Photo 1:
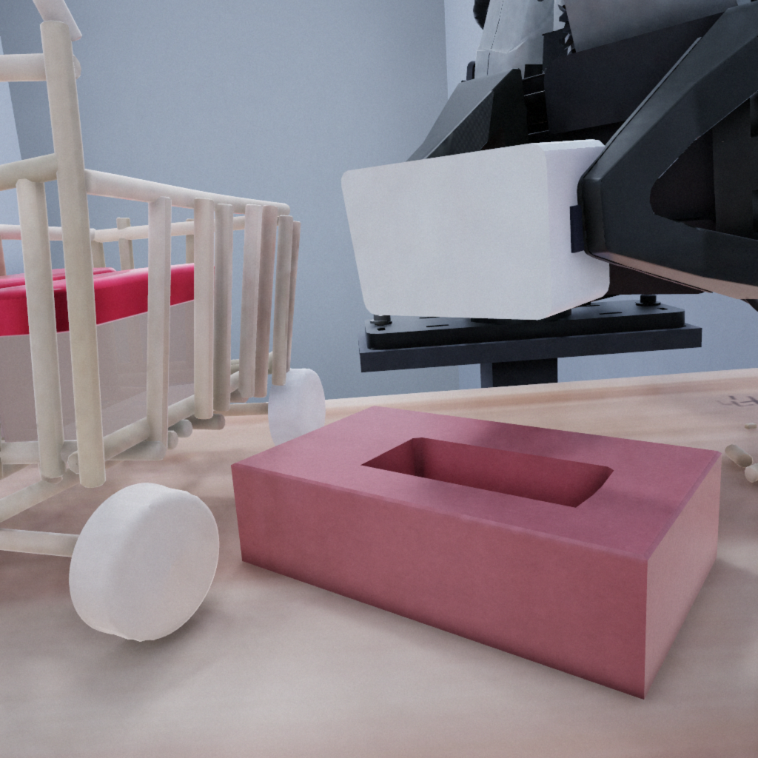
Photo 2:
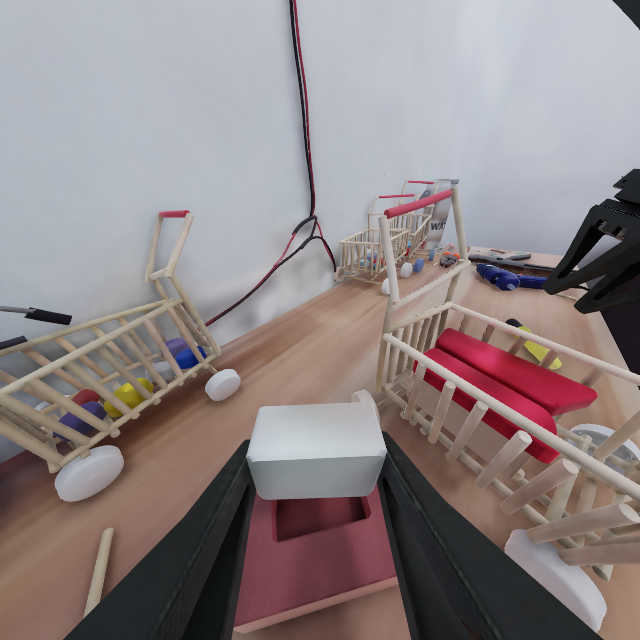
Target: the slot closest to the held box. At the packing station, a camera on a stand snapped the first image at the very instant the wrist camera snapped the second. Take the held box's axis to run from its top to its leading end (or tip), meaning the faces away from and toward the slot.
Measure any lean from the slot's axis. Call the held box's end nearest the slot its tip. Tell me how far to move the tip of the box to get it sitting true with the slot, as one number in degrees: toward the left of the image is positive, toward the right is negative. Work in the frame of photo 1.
2°
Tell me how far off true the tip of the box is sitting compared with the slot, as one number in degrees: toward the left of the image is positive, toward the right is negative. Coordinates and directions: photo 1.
-2°
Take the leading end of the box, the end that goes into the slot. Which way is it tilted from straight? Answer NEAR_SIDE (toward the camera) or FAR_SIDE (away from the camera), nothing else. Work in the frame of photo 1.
FAR_SIDE
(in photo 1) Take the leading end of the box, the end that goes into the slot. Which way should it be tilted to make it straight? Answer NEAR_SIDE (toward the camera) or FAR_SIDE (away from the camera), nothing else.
NEAR_SIDE
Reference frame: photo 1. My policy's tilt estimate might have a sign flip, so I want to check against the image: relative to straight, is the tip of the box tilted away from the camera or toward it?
The tip is tilted away from the camera.
